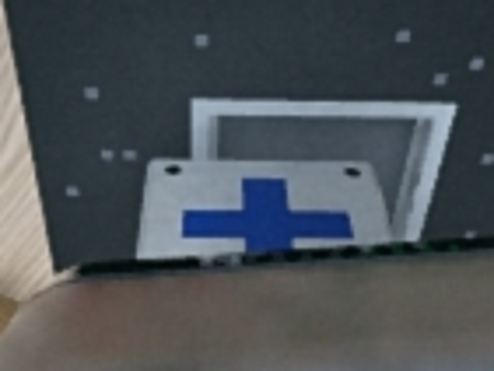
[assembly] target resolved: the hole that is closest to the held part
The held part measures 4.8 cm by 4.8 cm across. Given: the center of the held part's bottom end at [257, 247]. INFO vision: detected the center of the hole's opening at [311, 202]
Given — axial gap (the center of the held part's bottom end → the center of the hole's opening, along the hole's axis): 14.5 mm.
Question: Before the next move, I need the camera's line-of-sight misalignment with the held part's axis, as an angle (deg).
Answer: 38

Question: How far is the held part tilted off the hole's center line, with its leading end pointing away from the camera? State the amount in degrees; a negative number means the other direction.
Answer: 7

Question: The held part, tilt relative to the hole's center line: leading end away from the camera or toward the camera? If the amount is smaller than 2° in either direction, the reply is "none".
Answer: away

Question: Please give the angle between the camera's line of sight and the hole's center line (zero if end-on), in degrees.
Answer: 42

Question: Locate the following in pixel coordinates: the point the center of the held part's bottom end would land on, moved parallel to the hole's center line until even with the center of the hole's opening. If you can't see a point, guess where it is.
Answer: [254, 205]

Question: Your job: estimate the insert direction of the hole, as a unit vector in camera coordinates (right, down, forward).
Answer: [-0.05, -0.74, 0.67]

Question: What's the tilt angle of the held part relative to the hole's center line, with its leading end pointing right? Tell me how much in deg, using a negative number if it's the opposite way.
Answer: 0

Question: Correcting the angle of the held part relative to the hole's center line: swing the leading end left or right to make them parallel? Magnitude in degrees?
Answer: 0°

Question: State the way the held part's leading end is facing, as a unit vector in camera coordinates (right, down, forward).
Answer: [-0.04, -0.66, 0.75]

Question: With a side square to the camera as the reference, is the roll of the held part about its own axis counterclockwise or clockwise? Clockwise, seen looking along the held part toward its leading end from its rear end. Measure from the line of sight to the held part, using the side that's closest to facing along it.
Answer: clockwise

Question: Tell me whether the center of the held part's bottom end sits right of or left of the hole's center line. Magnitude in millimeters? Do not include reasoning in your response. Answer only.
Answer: 13.8 mm left

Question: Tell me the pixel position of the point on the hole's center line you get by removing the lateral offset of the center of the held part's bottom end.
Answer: [317, 244]

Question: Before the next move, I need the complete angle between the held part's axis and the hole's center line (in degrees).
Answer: 7
